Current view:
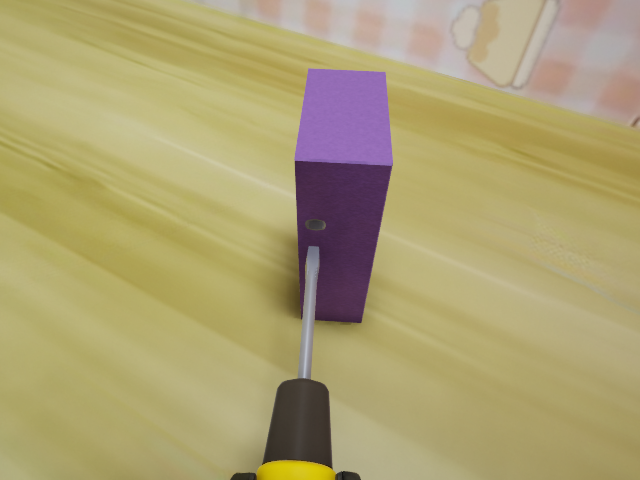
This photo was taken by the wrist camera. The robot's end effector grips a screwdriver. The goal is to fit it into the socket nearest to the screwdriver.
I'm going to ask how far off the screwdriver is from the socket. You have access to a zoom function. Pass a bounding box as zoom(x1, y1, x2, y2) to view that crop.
zoom(250, 180, 380, 310)
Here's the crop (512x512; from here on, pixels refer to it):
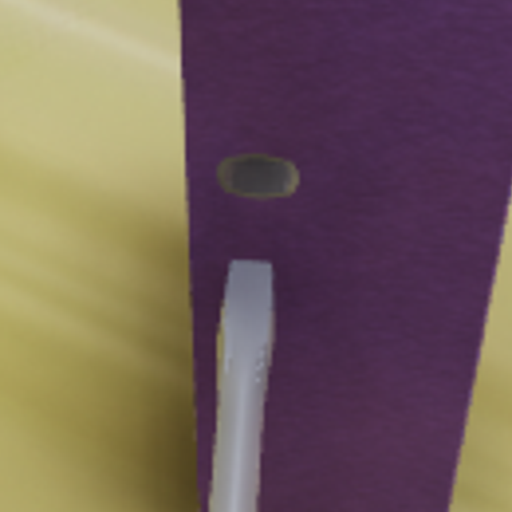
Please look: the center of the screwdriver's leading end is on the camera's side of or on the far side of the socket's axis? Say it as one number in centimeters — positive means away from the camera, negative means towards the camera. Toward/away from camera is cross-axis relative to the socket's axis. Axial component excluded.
0.4
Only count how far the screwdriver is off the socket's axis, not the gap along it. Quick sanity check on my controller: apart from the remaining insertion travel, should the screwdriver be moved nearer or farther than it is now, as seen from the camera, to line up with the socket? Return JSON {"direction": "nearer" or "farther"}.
{"direction": "nearer"}
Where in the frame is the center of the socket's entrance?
(258, 176)
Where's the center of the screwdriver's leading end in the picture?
(251, 263)
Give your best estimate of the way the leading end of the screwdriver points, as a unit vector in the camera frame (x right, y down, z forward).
[0.05, -0.75, 0.66]
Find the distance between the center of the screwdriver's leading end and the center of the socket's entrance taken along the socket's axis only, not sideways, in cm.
0.6
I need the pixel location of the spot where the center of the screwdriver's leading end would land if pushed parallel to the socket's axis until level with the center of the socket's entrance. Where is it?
(256, 205)
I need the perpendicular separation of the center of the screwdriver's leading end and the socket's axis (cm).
0.4
